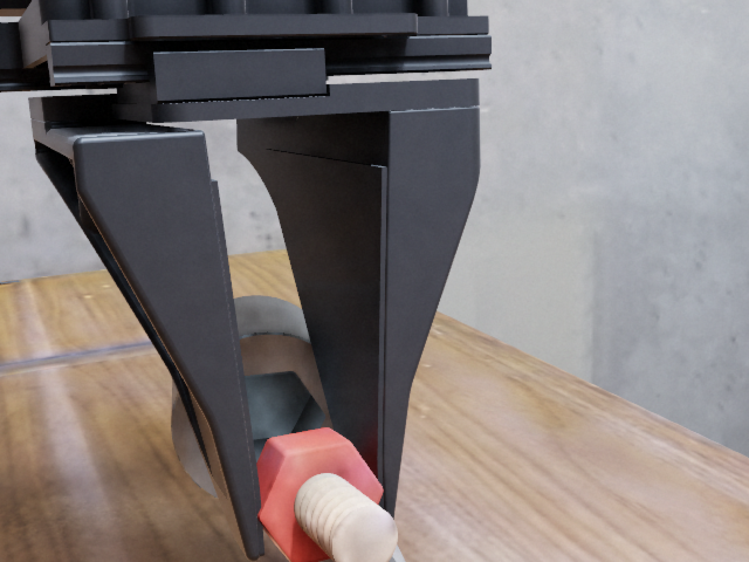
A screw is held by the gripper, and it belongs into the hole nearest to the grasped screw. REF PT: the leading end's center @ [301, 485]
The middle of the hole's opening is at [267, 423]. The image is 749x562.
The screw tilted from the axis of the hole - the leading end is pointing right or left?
left

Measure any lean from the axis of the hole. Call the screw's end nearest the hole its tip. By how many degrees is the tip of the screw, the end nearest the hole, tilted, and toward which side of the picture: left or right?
13.1° to the left

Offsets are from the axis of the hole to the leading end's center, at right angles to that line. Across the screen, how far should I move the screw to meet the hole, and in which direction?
3.6 mm to the left

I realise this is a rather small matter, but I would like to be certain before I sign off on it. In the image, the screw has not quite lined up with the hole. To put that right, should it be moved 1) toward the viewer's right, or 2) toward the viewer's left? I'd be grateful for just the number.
2

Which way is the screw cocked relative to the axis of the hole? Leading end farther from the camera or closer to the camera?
farther

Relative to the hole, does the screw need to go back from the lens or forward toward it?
Forward toward the lens, 2.0 mm.

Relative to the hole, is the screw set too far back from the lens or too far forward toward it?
Too far back from the lens, 2.0 mm.
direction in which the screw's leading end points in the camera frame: [-0.40, -0.08, 0.91]
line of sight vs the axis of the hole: 21.8°
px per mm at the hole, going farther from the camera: 4.1
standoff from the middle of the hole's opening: 31.6 mm
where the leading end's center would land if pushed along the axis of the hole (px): [284, 426]
